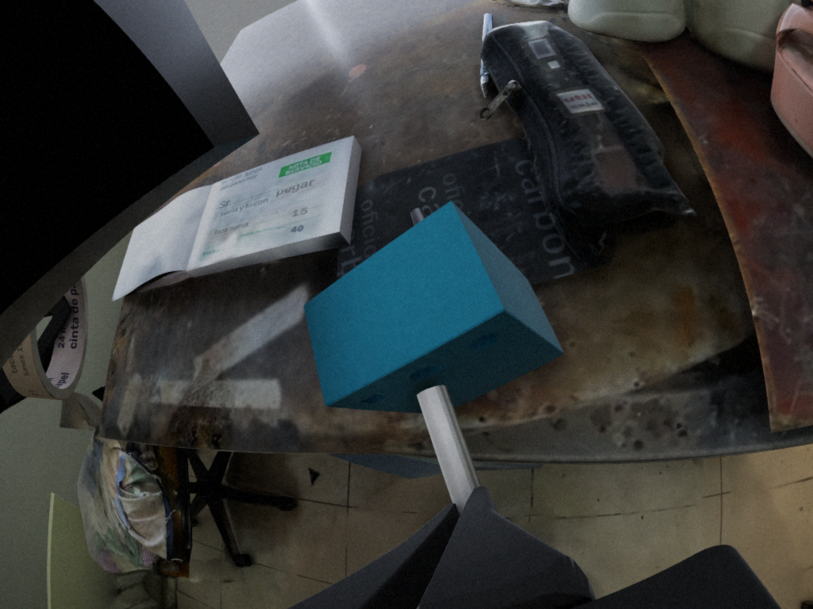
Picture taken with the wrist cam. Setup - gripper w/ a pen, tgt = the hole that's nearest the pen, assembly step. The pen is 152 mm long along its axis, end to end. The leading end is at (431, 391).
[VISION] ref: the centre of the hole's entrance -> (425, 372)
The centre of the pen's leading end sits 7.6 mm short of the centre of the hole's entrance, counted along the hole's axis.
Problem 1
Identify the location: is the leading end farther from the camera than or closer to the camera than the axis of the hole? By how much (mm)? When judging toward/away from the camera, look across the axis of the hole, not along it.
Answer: closer, 3.1 mm

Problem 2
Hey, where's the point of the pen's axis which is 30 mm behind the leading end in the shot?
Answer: (461, 479)

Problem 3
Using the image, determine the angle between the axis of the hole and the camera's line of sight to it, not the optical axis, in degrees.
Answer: 72.5 deg

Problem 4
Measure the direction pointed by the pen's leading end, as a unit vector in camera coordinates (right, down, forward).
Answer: [-0.29, -0.84, 0.45]

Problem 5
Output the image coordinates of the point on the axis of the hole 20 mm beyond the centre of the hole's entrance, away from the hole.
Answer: (444, 428)

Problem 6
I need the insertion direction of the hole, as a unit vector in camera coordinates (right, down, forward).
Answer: [-0.29, -0.84, 0.46]

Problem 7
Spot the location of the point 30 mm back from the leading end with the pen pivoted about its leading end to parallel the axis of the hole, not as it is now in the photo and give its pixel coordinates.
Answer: (461, 479)

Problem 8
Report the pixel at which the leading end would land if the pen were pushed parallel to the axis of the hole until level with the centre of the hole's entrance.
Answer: (424, 370)
